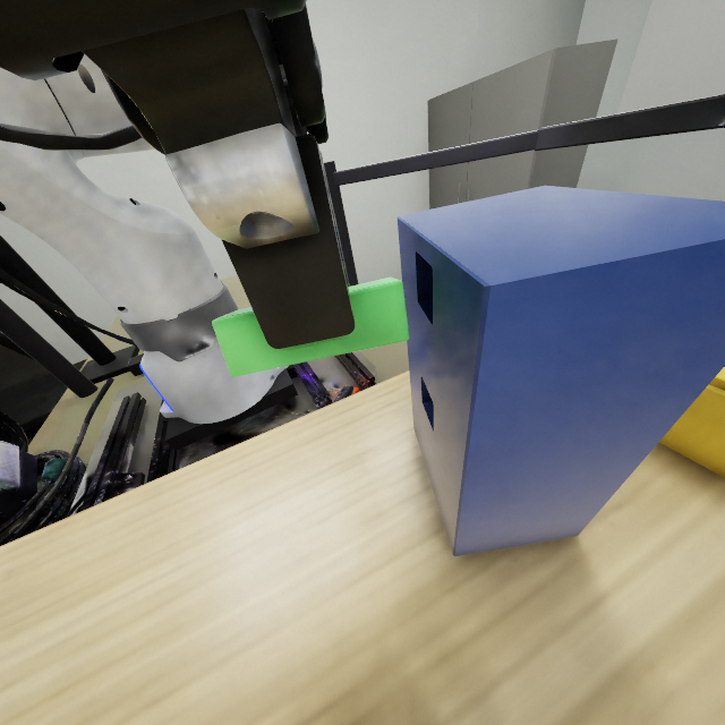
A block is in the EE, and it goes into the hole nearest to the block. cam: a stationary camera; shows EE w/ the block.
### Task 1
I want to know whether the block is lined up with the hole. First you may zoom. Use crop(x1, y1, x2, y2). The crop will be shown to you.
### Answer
crop(180, 170, 480, 470)
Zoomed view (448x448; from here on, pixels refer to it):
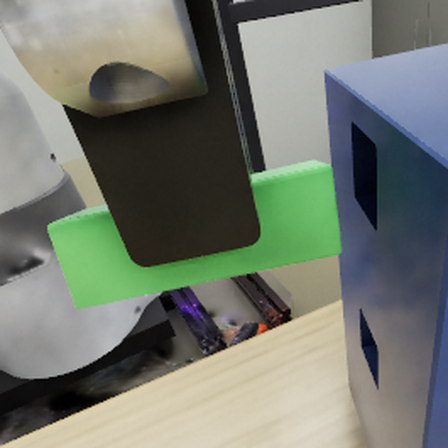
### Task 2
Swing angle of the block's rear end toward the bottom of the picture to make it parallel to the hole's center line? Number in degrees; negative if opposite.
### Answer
0
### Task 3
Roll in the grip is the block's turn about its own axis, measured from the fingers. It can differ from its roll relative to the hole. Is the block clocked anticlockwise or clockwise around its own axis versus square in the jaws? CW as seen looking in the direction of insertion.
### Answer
anticlockwise
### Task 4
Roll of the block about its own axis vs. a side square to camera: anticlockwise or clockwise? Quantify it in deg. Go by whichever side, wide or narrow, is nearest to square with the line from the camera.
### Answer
11° clockwise
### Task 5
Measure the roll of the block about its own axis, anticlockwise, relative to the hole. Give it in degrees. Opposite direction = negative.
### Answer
+16
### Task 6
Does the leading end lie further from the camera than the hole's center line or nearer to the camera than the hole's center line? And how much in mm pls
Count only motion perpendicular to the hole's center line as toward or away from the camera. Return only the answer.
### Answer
4.4 mm nearer
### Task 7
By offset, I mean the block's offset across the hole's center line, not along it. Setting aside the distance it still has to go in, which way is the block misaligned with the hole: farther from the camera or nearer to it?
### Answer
Nearer
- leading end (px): (330, 204)
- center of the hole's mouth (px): (363, 175)
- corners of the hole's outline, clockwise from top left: (350, 119), (376, 145), (377, 233), (354, 196)
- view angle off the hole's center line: 76°
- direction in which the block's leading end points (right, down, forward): [0.98, -0.19, -0.03]
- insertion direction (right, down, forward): [0.98, -0.19, -0.03]
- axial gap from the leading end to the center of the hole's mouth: 8.0 mm
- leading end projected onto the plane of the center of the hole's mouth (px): (372, 195)
